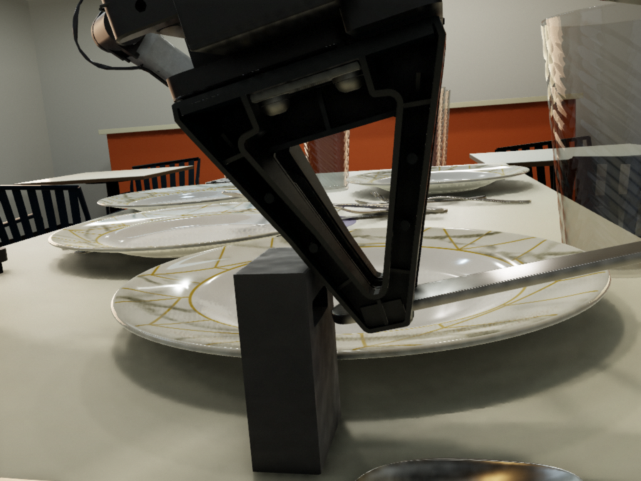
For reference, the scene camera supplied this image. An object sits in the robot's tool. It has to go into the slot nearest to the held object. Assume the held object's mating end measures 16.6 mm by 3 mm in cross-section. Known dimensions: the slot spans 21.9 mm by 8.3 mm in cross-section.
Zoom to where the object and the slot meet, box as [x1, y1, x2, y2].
[260, 170, 550, 460]
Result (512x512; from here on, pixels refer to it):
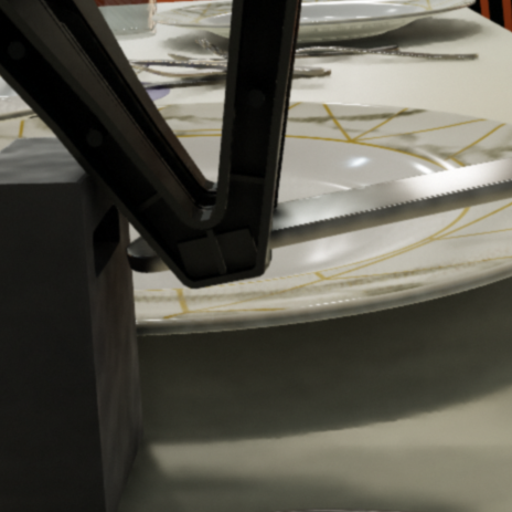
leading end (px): (128, 255)
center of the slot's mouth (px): (107, 237)
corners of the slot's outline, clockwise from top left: (117, 197), (120, 241), (95, 281), (92, 232)
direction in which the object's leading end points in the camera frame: [-0.94, 0.23, 0.24]
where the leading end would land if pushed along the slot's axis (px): (110, 255)
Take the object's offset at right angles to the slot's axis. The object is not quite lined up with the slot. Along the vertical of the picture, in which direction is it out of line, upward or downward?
Downward
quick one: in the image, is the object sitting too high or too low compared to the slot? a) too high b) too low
b
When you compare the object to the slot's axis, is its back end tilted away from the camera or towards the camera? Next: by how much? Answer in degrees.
4° towards
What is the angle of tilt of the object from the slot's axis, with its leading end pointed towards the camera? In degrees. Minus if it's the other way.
-4
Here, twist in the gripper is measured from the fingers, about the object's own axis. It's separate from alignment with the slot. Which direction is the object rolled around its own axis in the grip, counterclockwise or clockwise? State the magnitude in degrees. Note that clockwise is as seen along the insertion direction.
1° clockwise
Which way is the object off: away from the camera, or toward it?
away
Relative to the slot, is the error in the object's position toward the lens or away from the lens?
Away from the lens
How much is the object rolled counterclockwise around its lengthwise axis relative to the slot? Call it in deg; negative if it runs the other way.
3
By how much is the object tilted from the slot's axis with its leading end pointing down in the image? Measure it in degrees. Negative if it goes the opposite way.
11
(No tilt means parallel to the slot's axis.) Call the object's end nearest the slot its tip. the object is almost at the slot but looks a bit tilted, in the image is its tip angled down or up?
its tip is angled down.
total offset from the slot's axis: 4 mm
